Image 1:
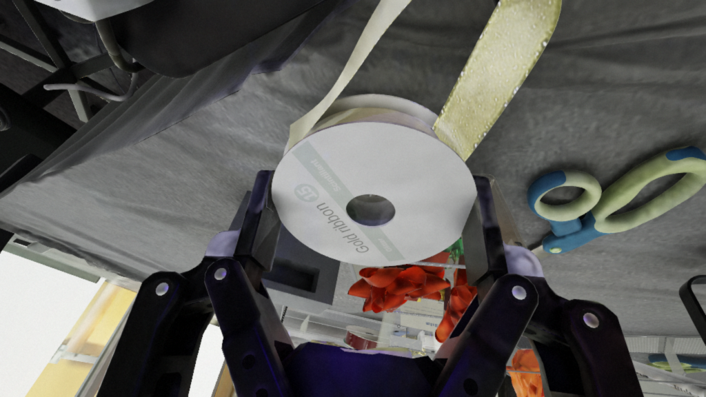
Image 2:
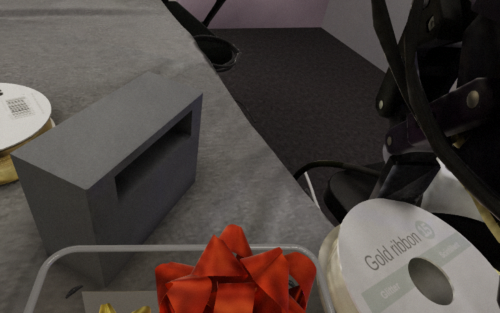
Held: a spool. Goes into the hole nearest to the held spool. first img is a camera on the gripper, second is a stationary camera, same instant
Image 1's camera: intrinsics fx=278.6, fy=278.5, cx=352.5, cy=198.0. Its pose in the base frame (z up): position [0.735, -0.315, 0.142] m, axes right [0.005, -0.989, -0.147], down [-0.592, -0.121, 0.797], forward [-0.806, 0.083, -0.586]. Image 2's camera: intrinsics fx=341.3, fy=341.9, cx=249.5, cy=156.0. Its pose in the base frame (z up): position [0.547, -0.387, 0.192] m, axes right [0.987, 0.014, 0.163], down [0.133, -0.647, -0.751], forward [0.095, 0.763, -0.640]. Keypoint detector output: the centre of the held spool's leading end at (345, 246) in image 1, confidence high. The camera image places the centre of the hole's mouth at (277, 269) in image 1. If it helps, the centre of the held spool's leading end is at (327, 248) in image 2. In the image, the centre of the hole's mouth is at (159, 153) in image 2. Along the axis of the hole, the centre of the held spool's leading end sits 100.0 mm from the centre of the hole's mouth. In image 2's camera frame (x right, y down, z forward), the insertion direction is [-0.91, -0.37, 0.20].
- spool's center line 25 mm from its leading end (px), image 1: (359, 217)
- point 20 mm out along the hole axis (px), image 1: (281, 261)
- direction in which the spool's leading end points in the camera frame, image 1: [-0.29, 0.67, 0.69]
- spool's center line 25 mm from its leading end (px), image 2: (380, 273)
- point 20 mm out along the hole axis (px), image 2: (190, 166)
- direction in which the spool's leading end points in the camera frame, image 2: [-0.90, -0.43, 0.00]
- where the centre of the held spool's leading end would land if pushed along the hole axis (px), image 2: (130, 161)
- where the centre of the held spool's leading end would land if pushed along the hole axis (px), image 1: (301, 291)
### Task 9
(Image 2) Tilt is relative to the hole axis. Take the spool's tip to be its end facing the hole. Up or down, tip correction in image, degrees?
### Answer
Down 2°
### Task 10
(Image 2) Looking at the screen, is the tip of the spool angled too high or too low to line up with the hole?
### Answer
Too high
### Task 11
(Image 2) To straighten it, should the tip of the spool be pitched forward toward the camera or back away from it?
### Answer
The tip should be pitched back away from the camera.
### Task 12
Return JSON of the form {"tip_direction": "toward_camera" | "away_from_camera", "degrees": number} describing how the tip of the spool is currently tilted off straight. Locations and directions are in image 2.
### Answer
{"tip_direction": "toward_camera", "degrees": 12}
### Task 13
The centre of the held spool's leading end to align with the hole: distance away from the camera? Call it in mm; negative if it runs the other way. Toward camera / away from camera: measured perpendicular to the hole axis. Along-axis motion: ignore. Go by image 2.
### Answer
+25.1
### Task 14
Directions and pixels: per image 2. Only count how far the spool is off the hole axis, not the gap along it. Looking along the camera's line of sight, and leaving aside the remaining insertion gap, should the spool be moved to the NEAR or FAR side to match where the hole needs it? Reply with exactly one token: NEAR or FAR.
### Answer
FAR
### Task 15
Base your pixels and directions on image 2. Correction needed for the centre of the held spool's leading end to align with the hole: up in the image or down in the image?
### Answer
up
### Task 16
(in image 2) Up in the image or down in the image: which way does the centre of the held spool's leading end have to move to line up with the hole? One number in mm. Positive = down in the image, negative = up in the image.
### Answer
-9.7
